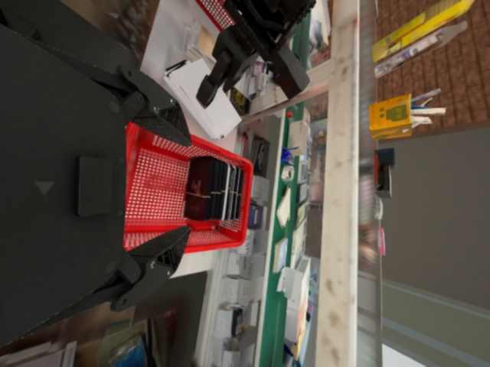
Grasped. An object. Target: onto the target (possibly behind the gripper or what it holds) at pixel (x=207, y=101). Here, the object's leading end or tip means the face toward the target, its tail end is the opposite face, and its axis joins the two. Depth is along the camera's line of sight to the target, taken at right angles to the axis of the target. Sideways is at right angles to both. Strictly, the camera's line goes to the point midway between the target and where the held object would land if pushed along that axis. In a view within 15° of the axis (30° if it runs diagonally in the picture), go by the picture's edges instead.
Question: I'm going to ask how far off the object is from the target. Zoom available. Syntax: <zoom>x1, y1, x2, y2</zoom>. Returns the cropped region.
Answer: <zoom>140, 30, 270, 160</zoom>
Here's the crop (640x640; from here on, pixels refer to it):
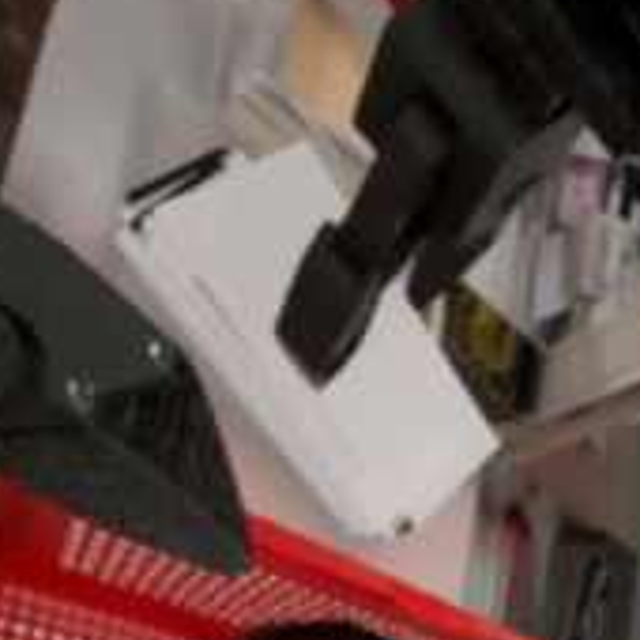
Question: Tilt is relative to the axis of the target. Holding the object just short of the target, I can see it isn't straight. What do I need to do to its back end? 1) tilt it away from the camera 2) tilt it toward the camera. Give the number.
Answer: 1
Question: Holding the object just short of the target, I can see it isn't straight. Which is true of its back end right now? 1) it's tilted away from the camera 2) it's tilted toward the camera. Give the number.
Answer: 2
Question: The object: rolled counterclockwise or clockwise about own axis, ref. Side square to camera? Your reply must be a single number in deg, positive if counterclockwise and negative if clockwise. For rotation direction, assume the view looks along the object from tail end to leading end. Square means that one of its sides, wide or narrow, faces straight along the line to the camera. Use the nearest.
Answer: -2.4
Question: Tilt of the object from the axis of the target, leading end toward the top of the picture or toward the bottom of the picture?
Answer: down
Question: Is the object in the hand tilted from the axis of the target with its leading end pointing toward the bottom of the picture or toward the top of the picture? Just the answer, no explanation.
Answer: down
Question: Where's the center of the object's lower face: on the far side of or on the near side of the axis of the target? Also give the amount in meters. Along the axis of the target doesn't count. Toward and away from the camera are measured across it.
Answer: Unclear from this view: somewhere between 0.0010 m to the near side and 0.0110 m to the far side. I'd look again from closer, or from another side.
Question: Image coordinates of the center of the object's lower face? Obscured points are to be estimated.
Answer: (363, 343)
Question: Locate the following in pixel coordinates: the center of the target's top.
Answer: (331, 351)
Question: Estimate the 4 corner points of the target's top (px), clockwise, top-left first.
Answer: (152, 206), (277, 149), (461, 456), (381, 533)
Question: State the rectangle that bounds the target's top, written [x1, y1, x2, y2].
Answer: [152, 149, 461, 533]
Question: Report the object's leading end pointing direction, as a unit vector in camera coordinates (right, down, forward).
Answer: [-0.65, 0.02, 0.76]
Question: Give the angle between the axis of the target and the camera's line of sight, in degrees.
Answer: 42.3
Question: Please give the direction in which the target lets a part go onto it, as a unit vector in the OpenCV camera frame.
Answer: [-0.72, 0.02, 0.70]
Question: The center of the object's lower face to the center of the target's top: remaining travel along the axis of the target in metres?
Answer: Can't tell exactly from this far: probably 0.0000 to 0.0380 m. A closer look would settle it.
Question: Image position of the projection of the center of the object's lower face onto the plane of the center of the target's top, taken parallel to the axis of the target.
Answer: (342, 358)
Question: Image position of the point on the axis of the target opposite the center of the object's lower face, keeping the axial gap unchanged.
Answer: (352, 336)
